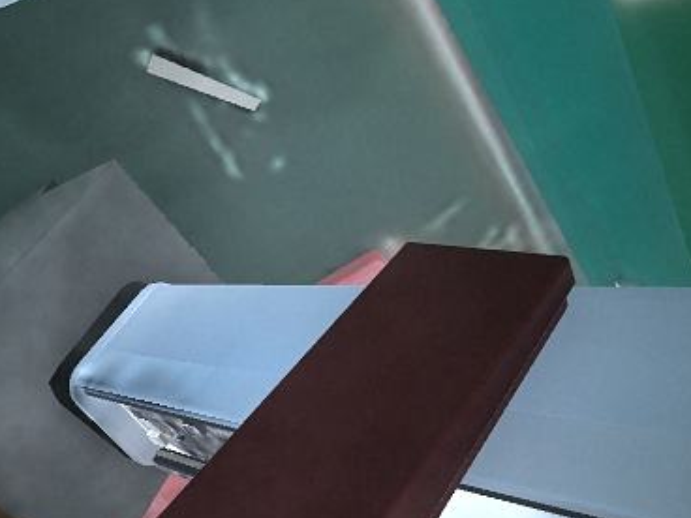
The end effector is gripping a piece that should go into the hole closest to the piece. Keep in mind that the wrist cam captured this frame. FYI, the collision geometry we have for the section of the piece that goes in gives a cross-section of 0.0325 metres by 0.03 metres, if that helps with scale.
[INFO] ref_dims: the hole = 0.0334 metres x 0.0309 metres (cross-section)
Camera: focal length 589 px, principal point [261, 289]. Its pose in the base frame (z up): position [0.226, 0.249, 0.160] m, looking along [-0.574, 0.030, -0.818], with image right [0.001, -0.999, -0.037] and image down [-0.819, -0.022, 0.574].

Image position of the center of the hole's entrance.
[139, 369]
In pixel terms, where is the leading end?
[150, 372]
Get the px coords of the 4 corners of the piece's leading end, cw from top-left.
[155, 272], [224, 360], [145, 473], [56, 386]
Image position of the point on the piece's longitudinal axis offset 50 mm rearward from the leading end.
[333, 404]
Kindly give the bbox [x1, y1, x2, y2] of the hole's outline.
[40, 270, 217, 470]
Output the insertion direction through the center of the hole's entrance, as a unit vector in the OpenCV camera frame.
[-0.67, 0.08, 0.74]
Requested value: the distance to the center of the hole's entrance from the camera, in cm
13.8 cm
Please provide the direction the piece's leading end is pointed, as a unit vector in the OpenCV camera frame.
[-0.72, -0.01, 0.69]
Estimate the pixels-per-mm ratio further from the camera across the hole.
3.8
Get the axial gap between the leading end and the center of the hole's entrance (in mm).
5.3 mm
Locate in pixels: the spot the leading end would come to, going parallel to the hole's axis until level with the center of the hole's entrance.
[138, 371]
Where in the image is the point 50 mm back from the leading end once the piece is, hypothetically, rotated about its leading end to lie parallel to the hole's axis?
[318, 380]
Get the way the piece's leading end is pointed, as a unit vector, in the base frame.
[-0.39, 0.74, -0.54]
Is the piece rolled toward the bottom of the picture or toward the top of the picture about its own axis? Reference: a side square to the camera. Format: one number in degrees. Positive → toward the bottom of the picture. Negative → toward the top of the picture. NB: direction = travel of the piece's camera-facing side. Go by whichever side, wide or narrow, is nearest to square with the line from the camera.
-31.9
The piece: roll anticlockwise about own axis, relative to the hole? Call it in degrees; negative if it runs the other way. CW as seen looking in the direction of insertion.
-2.6
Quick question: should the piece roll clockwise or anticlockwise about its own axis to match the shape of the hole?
Anticlockwise
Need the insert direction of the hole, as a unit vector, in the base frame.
[-0.49, 0.69, -0.53]
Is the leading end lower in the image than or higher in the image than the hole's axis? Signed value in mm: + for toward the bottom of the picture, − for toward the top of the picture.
0.4
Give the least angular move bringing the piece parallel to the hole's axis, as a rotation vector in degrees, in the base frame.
[-1, 3, 5]
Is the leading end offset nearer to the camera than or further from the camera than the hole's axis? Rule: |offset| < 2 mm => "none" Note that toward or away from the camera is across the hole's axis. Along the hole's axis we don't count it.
none
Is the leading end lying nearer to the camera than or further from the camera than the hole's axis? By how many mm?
Nearer, 0.3 mm
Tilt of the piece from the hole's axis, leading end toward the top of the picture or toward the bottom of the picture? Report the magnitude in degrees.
Up, 4.3°
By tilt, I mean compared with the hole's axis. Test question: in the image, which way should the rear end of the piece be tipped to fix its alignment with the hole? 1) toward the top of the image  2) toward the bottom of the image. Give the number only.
1
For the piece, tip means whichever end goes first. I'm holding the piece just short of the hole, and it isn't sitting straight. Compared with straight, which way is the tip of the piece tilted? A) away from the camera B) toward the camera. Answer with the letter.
B
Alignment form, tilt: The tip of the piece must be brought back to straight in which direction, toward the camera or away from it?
The tip must be brought back 4.8° away from the camera.
